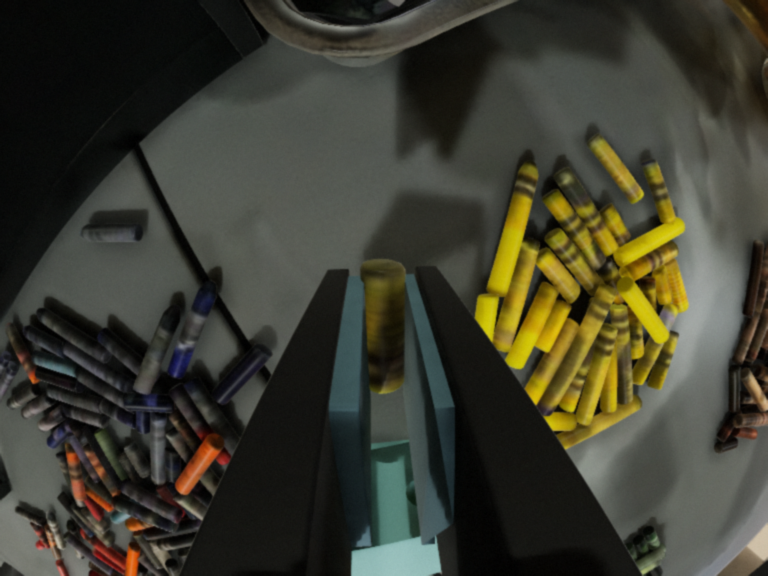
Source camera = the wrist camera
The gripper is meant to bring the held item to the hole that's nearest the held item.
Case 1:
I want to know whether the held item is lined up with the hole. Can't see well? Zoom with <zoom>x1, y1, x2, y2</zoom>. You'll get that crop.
<zoom>210, 230, 550, 570</zoom>
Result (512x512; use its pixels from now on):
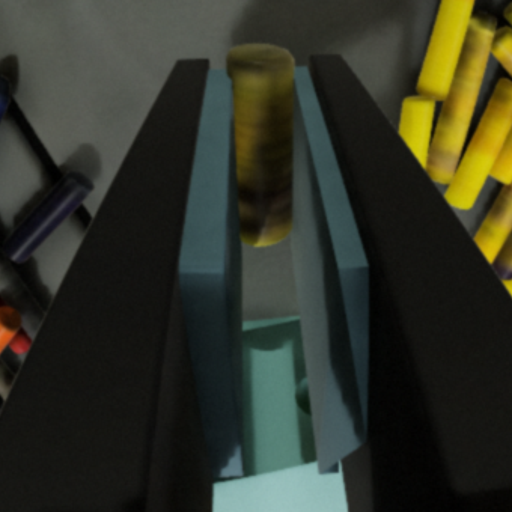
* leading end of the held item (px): [264, 235]
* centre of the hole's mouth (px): [324, 394]
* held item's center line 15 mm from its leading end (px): [262, 142]
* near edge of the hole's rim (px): [325, 418]
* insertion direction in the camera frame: [0.05, 0.92, 0.40]
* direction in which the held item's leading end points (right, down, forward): [0.01, 0.92, 0.38]
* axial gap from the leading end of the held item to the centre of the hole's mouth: 29.2 mm
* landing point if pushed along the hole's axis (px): [271, 362]
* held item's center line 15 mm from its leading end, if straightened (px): [258, 143]
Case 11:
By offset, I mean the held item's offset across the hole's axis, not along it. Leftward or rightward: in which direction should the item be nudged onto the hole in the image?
Rightward
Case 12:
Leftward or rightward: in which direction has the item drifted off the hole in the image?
Leftward
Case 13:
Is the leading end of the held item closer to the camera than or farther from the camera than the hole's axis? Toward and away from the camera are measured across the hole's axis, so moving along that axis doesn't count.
farther
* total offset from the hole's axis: 11.4 mm
